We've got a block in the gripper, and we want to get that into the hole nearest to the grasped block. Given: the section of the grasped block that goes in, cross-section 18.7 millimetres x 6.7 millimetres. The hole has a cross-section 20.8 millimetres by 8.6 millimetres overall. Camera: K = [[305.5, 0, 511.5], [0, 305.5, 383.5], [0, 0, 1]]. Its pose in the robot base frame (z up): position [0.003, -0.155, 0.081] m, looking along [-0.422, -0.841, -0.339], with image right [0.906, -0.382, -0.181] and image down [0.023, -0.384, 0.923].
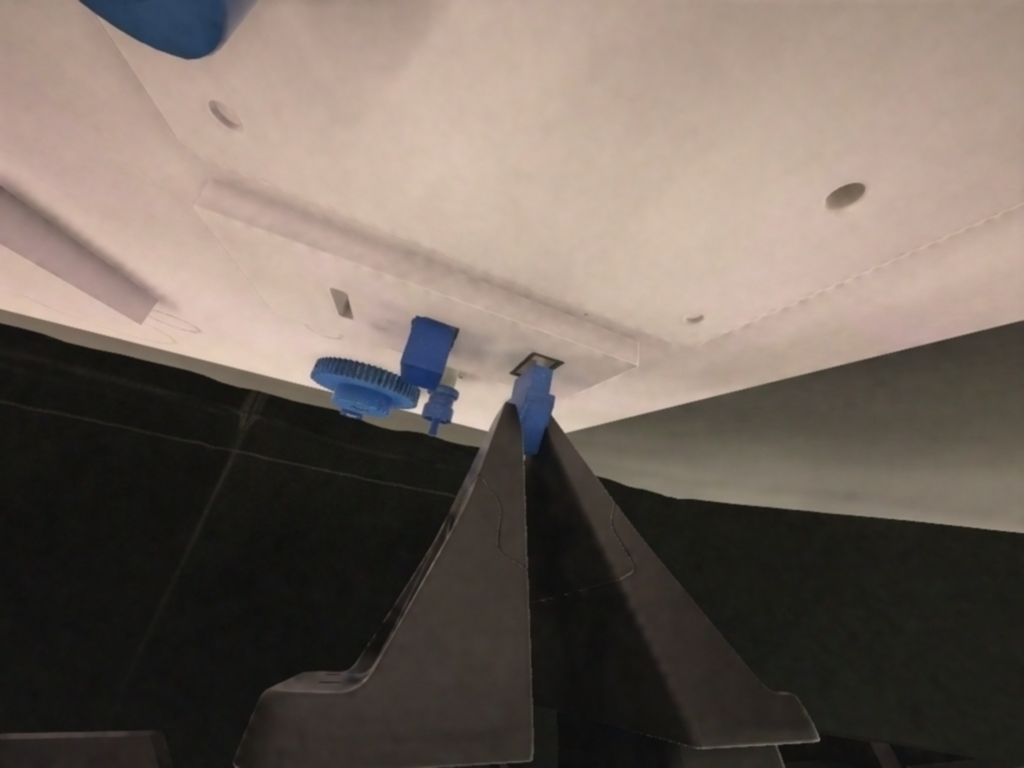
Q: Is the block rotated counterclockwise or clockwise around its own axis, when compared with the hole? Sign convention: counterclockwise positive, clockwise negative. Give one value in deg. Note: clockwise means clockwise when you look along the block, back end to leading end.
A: 0
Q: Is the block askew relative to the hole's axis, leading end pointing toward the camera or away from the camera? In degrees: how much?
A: 0 degrees
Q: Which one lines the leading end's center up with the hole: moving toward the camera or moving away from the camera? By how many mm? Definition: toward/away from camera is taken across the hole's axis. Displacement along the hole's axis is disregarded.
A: 4.2 mm away
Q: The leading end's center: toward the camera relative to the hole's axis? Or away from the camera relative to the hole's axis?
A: Toward
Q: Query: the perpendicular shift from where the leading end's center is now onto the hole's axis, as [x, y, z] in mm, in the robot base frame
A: [-1.4, -4.0, 0.0]
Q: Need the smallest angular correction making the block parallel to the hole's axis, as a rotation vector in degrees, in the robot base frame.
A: [0, 1, 0]
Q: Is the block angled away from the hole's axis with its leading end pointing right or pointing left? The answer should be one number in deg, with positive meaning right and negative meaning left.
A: 0
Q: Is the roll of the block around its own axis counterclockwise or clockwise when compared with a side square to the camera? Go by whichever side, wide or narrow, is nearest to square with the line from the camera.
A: Clockwise
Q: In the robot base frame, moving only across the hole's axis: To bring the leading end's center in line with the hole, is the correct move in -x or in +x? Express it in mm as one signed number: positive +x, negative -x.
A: -1.4
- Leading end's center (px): (532, 375)
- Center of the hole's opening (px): (534, 368)
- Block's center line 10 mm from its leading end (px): (527, 402)
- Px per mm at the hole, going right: 2.8
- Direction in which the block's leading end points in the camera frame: [0.19, -0.92, 0.33]
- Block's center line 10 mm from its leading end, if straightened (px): (527, 402)
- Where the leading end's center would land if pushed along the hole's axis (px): (534, 363)
